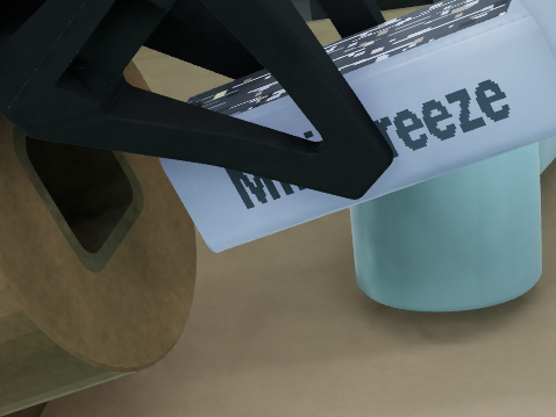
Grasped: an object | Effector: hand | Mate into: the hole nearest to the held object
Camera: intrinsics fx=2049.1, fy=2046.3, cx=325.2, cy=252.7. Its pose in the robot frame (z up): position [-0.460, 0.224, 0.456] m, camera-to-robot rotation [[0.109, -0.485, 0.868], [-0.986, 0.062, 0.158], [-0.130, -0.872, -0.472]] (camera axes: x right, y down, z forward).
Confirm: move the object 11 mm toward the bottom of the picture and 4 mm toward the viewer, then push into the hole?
Not yet. That move goes the wrong way. Move the object 11 mm toward the top of the picture and 4 mm toward the viewer. Then slide it straight in.
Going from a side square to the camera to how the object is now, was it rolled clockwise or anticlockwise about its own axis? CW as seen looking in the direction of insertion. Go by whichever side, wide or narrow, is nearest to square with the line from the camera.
Anticlockwise
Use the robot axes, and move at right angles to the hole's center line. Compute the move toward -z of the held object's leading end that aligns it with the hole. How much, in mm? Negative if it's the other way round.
-11
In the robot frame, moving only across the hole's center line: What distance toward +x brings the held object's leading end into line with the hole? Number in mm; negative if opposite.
0
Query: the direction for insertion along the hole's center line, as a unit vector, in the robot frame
[0.14, 0.93, -0.35]
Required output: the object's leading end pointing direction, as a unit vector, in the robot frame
[0.12, 0.93, -0.33]
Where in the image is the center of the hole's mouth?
[80, 169]
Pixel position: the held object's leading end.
[202, 174]
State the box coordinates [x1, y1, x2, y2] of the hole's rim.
[18, 80, 137, 262]
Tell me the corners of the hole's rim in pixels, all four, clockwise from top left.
[70, 80], [137, 194], [90, 262], [18, 143]
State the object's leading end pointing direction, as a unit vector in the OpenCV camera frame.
[-0.86, 0.29, 0.41]
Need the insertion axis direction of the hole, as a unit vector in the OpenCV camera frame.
[-0.85, 0.29, 0.43]
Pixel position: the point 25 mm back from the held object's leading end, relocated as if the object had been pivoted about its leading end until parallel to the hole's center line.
[291, 141]
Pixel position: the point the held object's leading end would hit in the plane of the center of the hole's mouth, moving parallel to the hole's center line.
[105, 210]
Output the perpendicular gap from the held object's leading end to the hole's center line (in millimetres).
12
